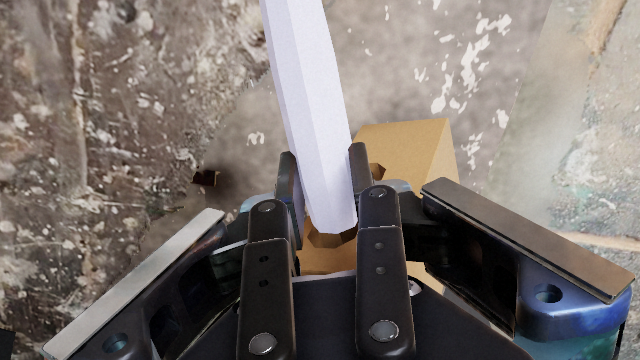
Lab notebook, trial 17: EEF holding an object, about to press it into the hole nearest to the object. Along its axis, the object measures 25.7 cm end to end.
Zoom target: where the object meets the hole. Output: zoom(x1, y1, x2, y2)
zoom(180, 0, 520, 340)
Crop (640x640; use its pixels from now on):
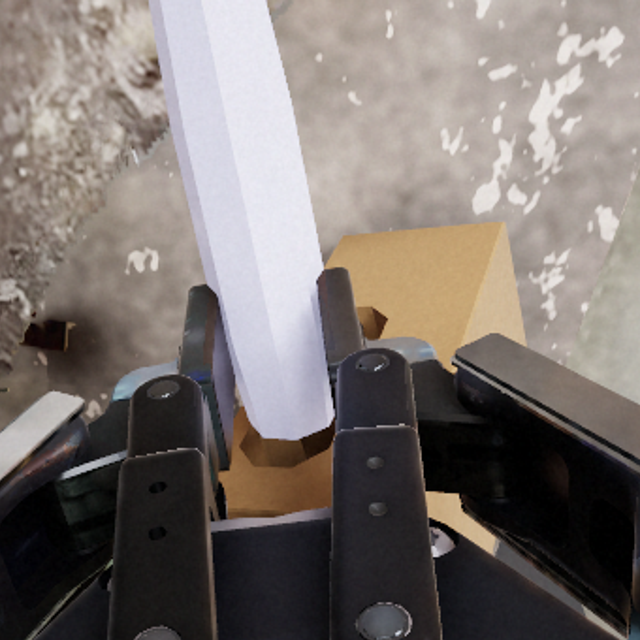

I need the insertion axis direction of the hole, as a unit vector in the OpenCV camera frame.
[0.28, 0.82, 0.50]

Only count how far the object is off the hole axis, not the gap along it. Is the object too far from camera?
No

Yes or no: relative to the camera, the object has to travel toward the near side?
No

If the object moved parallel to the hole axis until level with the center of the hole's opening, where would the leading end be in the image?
(307, 453)

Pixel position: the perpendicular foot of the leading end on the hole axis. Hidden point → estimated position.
(276, 395)

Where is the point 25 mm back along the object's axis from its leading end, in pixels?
(273, 314)

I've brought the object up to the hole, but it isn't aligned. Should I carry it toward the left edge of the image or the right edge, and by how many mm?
The left edge, 2.5 mm

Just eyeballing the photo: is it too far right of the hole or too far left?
It's too far right.

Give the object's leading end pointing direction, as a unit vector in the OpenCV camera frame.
[0.19, 0.86, 0.46]

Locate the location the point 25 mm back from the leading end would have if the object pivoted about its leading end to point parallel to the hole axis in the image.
(262, 319)

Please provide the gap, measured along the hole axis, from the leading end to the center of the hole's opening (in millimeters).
11.4

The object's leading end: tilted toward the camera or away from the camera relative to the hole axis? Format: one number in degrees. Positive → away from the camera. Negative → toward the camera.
-2

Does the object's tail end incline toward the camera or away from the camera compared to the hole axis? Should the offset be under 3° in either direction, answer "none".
none

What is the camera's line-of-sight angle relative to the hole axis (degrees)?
54

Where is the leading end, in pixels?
(294, 414)

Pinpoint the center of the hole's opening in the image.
(289, 434)
